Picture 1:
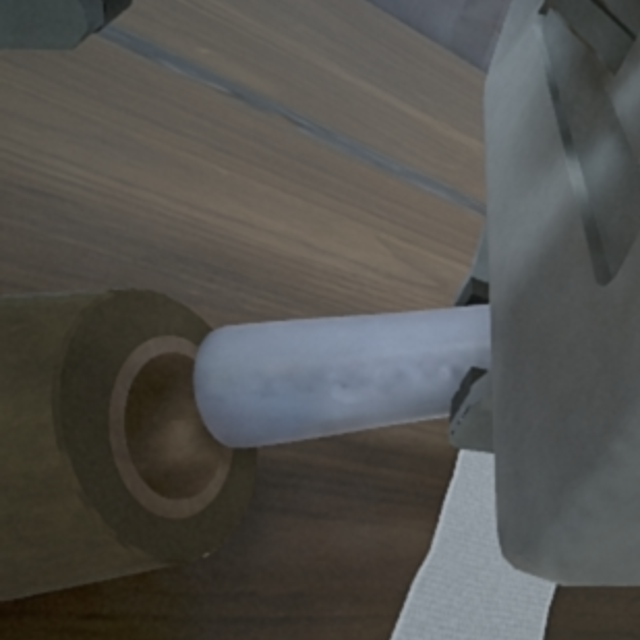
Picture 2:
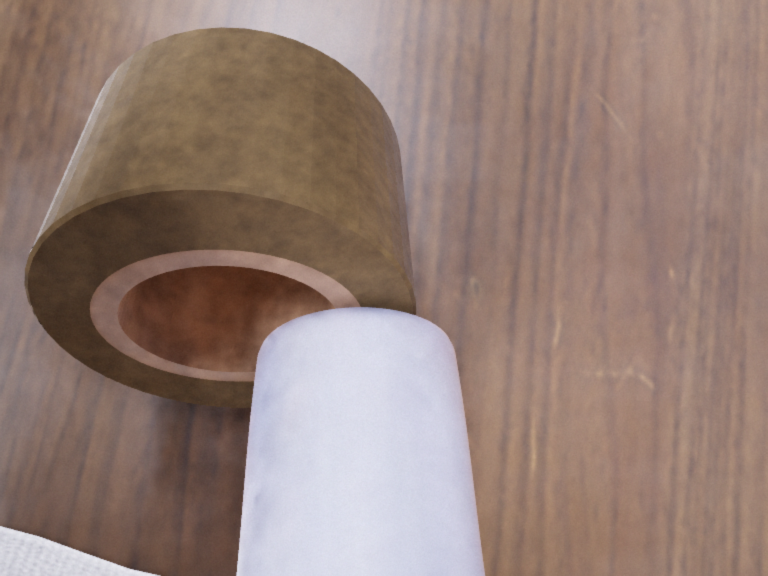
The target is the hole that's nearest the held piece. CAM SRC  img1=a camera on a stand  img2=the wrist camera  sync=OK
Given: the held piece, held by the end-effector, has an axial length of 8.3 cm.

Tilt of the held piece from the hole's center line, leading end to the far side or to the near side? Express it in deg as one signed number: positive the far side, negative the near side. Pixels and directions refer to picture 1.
0
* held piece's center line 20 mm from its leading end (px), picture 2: (359, 460)
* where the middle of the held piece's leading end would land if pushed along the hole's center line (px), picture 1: (229, 387)
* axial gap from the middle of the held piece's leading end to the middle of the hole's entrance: 0.4 mm
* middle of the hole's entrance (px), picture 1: (181, 424)
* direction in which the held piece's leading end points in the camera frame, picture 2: [-0.05, -0.78, 0.62]

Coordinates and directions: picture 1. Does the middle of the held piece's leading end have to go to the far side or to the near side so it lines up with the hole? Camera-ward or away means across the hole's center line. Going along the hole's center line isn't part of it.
near side

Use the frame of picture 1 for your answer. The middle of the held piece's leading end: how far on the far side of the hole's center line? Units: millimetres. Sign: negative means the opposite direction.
21.4
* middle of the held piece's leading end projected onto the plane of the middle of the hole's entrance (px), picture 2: (357, 351)
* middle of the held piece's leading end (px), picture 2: (357, 353)
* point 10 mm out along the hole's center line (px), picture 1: (239, 416)
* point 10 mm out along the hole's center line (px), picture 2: (224, 378)

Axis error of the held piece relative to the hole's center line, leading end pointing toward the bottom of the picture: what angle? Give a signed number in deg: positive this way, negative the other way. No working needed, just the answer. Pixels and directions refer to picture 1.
0
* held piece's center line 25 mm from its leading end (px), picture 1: (348, 373)
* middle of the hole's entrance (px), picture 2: (232, 325)
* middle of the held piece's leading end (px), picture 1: (231, 387)
